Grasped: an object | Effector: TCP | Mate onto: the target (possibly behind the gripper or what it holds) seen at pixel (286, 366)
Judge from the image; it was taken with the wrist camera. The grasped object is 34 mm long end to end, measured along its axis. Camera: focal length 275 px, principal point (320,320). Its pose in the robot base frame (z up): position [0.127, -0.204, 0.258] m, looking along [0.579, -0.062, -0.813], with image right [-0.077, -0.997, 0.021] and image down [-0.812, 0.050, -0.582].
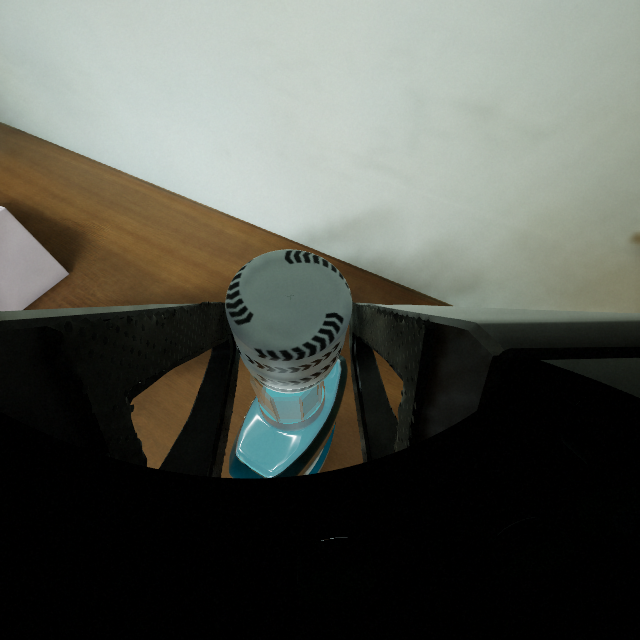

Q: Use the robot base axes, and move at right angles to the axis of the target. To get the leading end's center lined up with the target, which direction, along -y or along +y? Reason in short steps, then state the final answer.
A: Move right ≈ -2.5 mm, along [0.12, -0.99, 0.00]
Move to the far side ≈ -5.2 mm, along [0.99, 0.12, 0.00]
y: -2.5 × -0.99 + -5.2 × 0.12 = 1.9 mm
Final answer: +y

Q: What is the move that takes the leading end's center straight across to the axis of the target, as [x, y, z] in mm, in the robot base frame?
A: [-5.5, 1.8, 0.0]

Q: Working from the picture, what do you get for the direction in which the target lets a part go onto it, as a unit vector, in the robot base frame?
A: [0.00, 0.00, -1.00]

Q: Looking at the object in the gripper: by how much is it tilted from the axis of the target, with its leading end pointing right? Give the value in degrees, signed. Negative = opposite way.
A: -2

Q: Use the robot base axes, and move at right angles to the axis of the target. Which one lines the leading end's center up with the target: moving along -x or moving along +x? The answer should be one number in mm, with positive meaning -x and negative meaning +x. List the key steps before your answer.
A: Move right ≈ -2.5 mm, along [0.12, -0.99, 0.00]
Move to the far side ≈ -5.2 mm, along [0.99, 0.12, 0.00]
x: -2.5 × 0.12 + -5.2 × 0.99 = -5.4 mm
Final answer: 5.4

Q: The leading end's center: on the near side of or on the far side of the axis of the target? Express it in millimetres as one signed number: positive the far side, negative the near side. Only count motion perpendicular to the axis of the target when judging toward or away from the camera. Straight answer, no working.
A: 5.2

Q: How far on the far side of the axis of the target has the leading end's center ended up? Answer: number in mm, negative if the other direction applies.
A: 5.2

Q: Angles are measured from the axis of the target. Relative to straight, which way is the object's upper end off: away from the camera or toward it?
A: Its upper end is off toward the camera.

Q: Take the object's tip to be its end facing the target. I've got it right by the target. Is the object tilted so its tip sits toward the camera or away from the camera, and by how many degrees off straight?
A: Tip away from the camera, 9°
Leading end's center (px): (291,347)
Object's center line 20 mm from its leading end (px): (290,321)
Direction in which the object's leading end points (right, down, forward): [-0.08, 0.45, 0.89]
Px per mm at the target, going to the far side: 2.6
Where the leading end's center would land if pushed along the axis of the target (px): (291,352)
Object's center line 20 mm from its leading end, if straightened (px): (286,312)
